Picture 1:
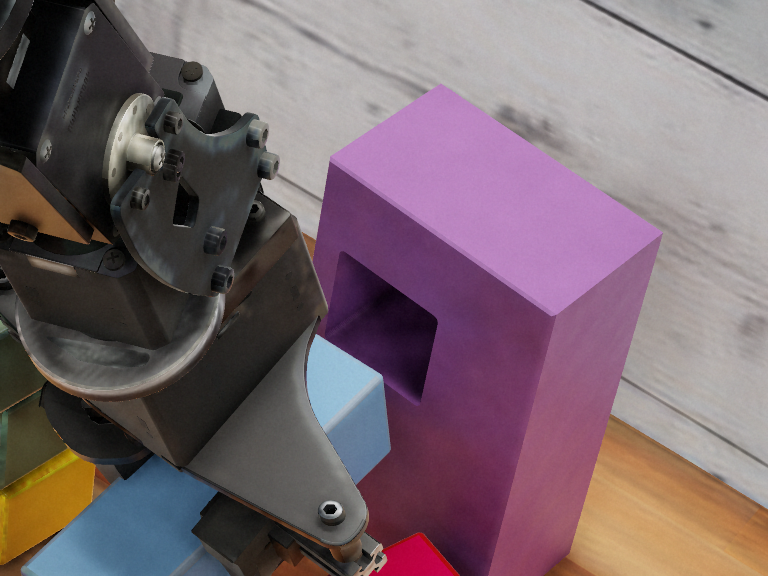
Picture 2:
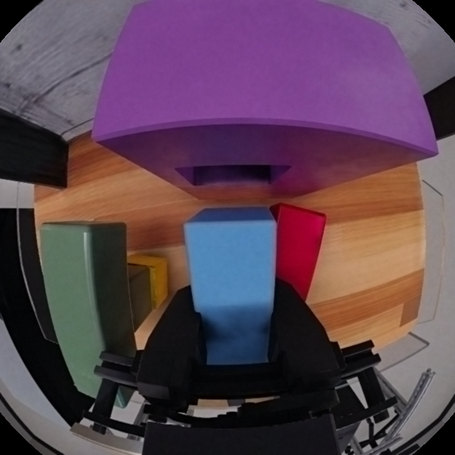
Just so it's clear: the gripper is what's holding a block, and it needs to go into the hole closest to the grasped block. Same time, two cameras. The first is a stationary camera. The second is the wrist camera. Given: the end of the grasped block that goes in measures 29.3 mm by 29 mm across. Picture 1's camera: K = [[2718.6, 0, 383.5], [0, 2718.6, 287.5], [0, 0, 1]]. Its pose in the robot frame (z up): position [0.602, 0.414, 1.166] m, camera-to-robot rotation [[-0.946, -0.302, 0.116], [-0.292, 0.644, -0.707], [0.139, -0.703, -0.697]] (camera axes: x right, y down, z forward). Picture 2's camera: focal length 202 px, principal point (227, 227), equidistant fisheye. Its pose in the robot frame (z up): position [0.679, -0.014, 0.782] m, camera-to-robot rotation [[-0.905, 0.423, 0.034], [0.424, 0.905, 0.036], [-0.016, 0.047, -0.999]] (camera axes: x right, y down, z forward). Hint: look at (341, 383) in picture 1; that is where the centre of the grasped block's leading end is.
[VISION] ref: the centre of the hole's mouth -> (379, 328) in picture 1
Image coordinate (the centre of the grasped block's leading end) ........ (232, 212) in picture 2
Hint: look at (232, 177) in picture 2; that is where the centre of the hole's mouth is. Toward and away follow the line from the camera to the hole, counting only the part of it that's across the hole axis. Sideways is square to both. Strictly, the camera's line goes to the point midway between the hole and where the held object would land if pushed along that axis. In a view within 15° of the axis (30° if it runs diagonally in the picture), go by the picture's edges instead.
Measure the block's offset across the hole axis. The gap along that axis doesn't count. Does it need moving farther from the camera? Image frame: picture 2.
No.
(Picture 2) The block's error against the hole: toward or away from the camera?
Away
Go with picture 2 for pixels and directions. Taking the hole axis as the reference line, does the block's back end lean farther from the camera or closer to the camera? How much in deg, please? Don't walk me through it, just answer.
12° farther
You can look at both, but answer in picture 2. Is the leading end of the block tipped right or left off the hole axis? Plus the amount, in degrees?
2° left
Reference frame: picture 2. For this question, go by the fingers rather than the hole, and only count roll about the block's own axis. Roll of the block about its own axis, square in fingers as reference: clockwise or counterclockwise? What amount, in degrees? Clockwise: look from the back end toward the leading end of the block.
6° counterclockwise
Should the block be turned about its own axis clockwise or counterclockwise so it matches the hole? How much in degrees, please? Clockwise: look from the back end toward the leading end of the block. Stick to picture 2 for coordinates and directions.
6° clockwise
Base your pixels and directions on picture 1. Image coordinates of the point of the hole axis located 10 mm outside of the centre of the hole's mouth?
(351, 349)
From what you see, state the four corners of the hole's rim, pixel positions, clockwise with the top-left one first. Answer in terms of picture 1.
(339, 248), (438, 319), (419, 408), (323, 338)
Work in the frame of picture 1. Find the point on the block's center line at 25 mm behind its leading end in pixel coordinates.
(270, 451)
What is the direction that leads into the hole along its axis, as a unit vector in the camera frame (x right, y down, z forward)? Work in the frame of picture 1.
[0.65, -0.47, 0.60]
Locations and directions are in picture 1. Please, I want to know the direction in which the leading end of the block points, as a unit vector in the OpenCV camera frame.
[0.64, -0.61, 0.46]
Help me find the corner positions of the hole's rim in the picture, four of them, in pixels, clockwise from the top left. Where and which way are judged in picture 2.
(172, 167), (293, 165), (270, 184), (193, 186)
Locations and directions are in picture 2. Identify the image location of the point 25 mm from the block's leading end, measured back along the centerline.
(235, 274)
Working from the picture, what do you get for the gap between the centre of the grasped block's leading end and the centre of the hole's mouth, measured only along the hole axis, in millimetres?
11.0
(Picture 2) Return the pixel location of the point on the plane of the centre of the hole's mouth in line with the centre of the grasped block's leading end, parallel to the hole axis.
(231, 183)
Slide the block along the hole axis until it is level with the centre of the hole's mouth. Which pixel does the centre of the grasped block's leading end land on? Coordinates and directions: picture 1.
(372, 360)
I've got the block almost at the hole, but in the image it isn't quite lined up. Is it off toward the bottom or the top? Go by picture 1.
bottom
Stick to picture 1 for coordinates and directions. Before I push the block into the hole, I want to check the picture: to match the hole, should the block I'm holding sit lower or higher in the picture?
higher
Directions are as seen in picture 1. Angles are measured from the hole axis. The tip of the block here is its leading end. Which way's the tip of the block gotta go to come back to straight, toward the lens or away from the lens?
Away
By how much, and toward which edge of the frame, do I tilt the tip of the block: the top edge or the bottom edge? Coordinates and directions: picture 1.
7° toward the bottom edge
